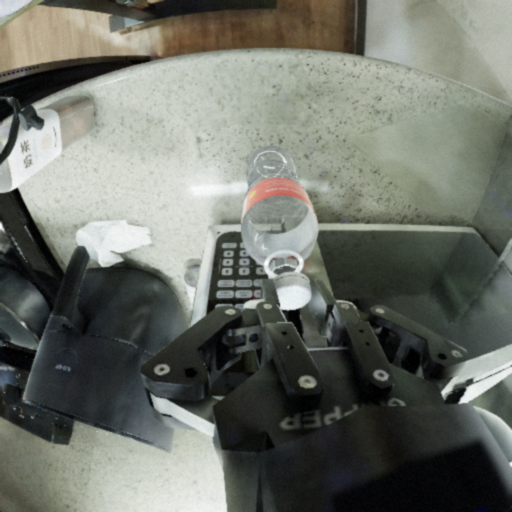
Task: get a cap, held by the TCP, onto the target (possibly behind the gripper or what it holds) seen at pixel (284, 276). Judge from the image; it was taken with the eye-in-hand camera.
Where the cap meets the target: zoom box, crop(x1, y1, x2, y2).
crop(240, 250, 340, 350)
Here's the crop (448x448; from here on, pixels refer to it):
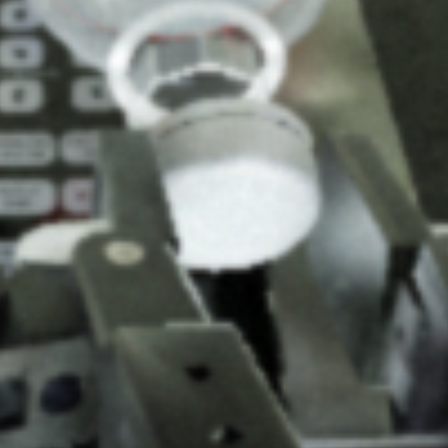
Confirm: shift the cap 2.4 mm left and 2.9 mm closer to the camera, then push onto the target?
Yes. It's already straight, so go ahead.
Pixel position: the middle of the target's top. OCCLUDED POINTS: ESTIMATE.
(200, 116)
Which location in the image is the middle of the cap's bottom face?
(222, 158)
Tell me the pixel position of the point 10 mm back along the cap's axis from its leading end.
(229, 210)
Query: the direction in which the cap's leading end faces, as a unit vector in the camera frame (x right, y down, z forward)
[-0.02, -0.68, 0.73]
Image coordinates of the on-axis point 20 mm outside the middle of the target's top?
(214, 218)
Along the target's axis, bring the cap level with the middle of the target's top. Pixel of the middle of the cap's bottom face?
(217, 126)
